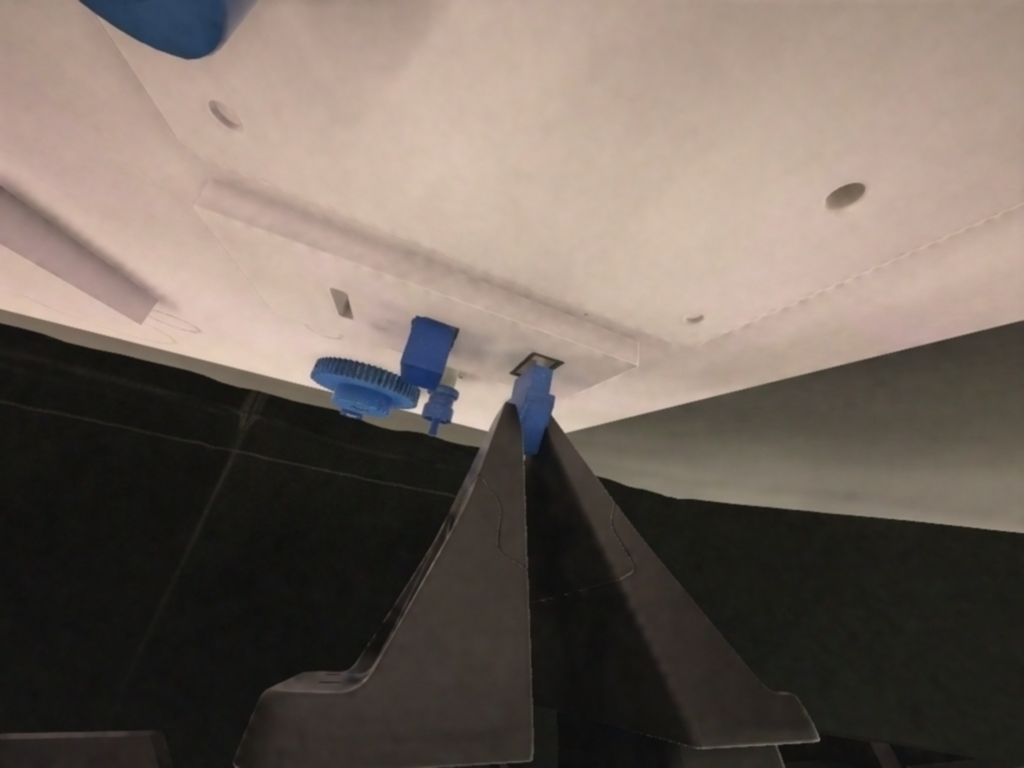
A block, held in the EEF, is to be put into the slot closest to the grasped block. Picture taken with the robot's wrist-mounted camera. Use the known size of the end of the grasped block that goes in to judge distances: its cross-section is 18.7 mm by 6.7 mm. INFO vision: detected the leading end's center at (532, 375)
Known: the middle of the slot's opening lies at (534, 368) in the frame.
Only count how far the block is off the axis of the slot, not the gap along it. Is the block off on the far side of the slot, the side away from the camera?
No

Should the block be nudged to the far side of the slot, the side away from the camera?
Yes

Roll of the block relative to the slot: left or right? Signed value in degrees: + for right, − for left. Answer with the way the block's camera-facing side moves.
0

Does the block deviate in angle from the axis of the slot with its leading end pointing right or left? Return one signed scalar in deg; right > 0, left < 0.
0

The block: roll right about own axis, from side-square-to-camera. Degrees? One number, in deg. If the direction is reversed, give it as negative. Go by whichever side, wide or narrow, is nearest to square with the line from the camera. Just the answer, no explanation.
20

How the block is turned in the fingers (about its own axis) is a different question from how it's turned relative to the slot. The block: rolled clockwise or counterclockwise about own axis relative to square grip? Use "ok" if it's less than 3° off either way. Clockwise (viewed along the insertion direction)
ok
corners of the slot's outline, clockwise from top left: (513, 373), (535, 355), (558, 362), (533, 380)
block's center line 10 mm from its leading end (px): (527, 402)
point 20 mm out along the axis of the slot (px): (525, 422)
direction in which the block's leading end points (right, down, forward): [0.19, -0.92, 0.33]
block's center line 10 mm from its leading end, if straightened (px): (527, 402)
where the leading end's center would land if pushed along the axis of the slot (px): (534, 363)
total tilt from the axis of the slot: 1°
